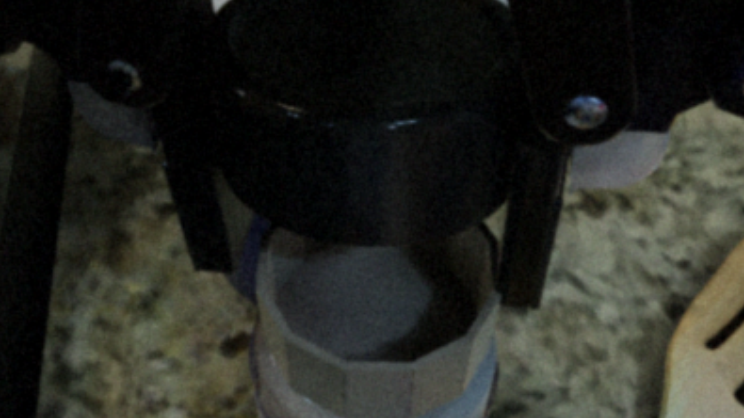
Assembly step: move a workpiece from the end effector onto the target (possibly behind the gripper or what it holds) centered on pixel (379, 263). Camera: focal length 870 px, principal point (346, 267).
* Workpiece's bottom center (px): (370, 157)
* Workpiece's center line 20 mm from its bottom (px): (369, 35)
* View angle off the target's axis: 36°
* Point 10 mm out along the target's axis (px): (380, 224)
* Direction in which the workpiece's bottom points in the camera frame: [0.02, 0.74, 0.67]
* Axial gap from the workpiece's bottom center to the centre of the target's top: 1.38 cm
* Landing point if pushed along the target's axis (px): (369, 214)

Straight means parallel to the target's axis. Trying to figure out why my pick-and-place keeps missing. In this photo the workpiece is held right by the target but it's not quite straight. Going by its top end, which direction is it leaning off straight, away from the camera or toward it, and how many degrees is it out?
Away from the camera, 12°

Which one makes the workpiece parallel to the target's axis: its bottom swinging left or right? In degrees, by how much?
Left, 1°

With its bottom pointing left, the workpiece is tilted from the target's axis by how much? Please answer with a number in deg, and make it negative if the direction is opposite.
-1

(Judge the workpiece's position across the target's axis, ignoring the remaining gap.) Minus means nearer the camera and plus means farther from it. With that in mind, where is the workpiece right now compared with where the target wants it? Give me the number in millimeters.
+9.9 mm
